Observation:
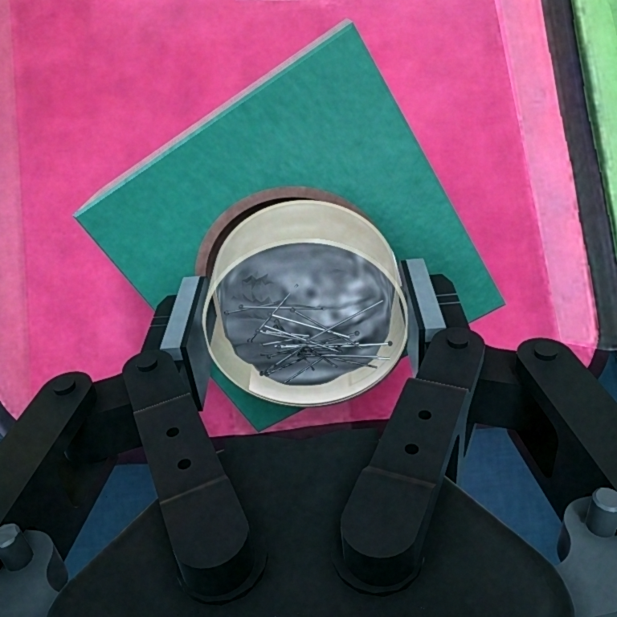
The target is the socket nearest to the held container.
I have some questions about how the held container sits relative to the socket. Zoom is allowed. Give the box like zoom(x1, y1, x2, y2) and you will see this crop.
zoom(180, 90, 510, 420)
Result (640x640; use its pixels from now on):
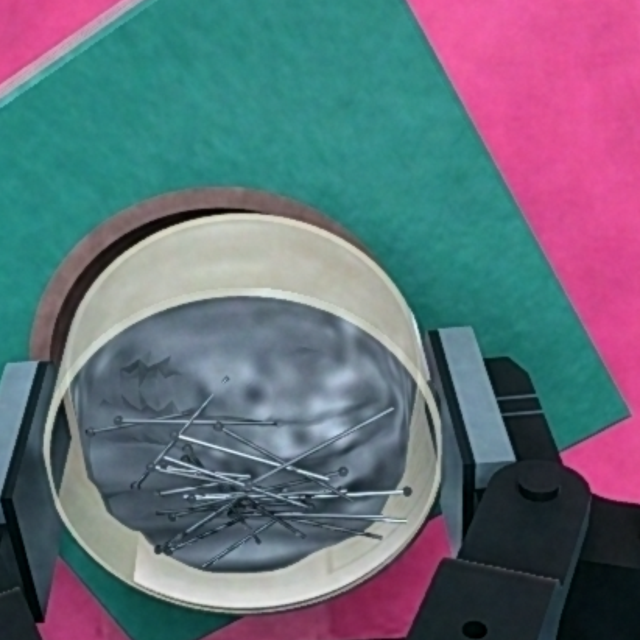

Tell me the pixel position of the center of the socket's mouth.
(222, 375)

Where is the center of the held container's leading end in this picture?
(244, 377)

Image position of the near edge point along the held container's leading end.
(249, 211)

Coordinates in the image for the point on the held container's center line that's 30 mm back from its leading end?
(244, 488)

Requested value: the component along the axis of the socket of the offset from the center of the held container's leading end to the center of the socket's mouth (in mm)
12.1 mm

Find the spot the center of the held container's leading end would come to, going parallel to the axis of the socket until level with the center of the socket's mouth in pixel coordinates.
(244, 347)

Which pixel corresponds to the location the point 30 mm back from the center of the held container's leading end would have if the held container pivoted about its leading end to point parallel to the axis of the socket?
(243, 469)

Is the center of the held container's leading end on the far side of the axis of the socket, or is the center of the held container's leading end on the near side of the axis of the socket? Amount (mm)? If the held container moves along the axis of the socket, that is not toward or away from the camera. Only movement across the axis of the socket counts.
Near side, 5.3 mm

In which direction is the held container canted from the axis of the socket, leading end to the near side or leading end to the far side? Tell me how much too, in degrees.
Near side, 6 degrees

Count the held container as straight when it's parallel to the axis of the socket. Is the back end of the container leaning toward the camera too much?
No

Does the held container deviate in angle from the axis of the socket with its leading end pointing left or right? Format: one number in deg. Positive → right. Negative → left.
0

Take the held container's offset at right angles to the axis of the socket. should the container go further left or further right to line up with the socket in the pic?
further left

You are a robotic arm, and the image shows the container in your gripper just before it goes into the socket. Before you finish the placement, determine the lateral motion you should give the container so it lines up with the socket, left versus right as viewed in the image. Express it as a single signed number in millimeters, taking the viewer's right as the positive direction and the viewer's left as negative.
-3.7 mm
